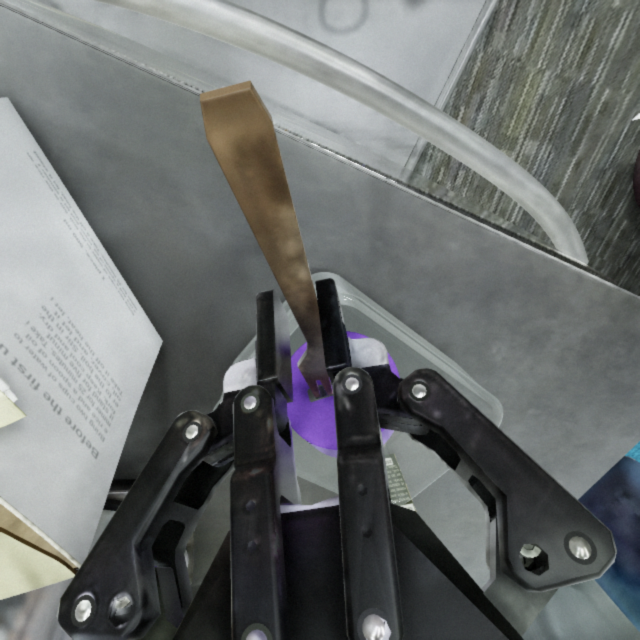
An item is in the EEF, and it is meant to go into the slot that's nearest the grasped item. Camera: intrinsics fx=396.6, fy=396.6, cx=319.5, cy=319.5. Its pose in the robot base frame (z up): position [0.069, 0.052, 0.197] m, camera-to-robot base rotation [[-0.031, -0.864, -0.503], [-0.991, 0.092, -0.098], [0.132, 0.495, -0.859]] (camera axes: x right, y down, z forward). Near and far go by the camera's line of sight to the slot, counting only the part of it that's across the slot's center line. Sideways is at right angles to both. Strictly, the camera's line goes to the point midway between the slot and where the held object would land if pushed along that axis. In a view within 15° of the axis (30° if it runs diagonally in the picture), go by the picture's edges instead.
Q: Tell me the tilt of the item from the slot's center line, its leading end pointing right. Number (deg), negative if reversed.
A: -2

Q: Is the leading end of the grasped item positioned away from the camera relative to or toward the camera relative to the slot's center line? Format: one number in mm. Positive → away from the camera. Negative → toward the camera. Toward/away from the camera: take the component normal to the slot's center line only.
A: -3

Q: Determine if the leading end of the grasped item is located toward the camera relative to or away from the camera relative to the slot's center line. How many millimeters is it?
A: toward, 3 mm

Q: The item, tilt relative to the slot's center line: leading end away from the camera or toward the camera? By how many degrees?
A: toward, 4°

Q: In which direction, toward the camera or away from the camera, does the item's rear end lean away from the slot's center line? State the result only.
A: away

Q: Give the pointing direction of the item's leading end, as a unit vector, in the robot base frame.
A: [-0.86, -0.20, -0.46]

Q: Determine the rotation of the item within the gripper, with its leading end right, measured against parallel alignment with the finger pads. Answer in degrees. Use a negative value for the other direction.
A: -1

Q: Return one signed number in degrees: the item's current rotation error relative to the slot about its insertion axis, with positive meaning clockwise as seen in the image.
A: 7

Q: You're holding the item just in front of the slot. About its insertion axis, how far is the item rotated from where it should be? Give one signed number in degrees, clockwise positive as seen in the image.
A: +7°

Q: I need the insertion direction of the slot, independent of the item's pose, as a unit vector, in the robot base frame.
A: [-0.82, -0.21, -0.53]

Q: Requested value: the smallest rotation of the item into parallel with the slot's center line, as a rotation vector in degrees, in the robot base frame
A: [0, -4, 1]
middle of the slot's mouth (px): [338, 386]
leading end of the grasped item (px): [336, 391]
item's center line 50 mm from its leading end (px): [321, 352]
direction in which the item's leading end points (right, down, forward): [0.16, 0.50, 0.85]
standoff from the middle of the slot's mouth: 5 mm
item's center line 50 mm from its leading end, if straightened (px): [321, 360]
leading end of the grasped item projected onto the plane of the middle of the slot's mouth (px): [337, 393]
